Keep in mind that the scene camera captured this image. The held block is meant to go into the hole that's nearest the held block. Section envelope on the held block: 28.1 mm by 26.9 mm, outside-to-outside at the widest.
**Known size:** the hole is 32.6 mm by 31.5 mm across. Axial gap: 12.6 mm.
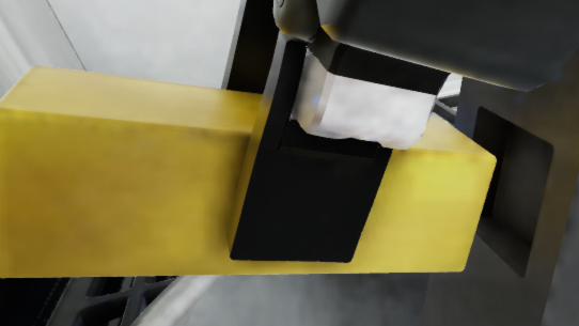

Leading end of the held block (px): [451, 189]
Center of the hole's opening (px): [499, 186]
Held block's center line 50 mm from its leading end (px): [222, 175]
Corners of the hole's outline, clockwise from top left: [478, 104], [555, 146], [523, 281], [458, 216]
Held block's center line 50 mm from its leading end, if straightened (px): [220, 195]
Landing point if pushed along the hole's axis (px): [499, 188]
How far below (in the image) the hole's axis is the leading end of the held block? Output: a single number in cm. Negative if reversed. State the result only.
0.05
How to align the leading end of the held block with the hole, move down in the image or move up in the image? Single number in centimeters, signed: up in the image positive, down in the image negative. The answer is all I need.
0.05
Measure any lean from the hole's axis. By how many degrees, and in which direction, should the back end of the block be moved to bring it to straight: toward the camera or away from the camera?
3°, away from the camera
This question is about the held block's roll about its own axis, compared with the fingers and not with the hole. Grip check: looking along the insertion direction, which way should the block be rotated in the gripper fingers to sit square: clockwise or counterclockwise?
Clockwise
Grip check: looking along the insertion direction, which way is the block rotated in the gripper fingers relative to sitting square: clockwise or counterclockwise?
Counterclockwise
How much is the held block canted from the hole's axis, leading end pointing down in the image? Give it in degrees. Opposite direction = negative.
4
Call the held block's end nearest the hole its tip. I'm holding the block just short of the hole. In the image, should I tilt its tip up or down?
Up
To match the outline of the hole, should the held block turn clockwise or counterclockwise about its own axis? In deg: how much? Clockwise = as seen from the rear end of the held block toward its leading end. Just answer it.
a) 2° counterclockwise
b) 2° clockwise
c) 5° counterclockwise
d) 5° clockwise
a
